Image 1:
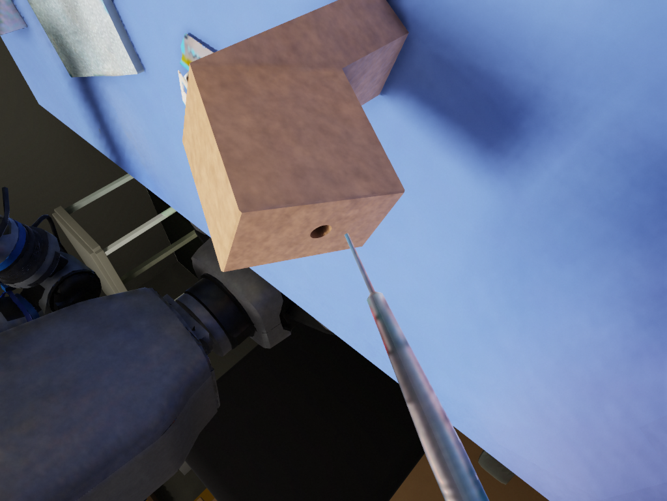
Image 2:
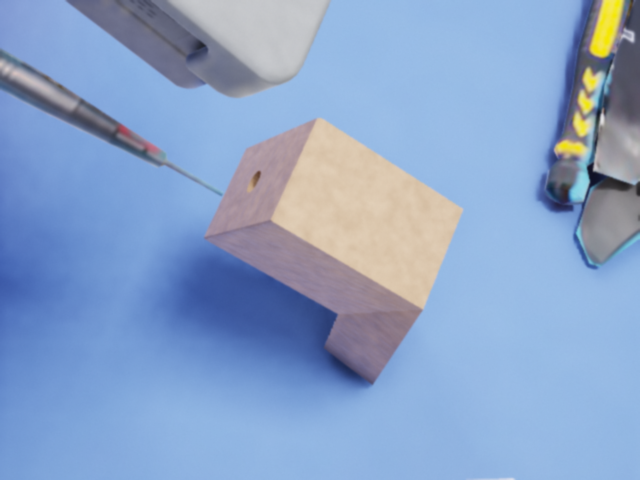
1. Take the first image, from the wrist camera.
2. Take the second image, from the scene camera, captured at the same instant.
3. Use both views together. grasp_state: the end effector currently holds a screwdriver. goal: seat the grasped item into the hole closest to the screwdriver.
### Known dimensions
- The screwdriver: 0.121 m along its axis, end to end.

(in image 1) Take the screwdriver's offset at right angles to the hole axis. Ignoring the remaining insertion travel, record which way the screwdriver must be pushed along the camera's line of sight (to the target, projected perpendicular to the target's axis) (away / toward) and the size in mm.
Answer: Away, 4.1 mm
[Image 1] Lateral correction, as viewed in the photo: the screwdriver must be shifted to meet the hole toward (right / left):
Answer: Left
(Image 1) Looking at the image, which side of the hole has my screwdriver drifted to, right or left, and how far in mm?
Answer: Right, 6.3 mm
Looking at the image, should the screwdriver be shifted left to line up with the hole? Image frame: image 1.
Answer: Yes
